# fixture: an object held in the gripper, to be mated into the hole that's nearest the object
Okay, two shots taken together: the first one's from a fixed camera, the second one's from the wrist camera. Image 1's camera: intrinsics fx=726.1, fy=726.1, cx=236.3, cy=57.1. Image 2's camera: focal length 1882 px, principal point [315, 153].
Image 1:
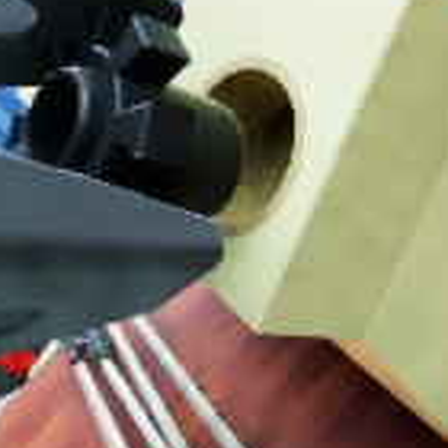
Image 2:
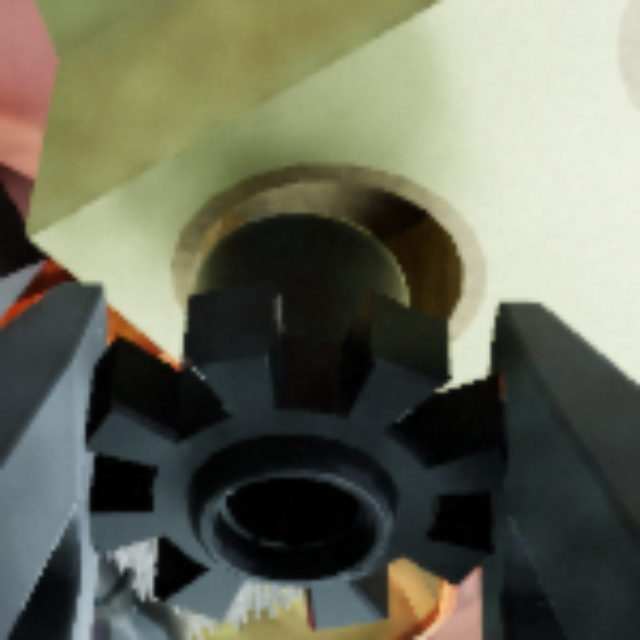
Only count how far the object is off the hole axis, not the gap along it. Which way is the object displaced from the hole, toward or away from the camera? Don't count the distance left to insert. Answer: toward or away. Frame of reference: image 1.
away

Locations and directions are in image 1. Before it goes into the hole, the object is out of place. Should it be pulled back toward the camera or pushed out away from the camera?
Pulled back

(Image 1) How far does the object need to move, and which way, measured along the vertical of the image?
3.0 mm toward the top

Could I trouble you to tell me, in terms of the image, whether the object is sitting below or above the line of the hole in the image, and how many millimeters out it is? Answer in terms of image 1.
Below, 3.0 mm

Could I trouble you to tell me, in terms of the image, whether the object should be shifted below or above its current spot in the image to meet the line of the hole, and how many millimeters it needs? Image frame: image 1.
Above, 3.0 mm
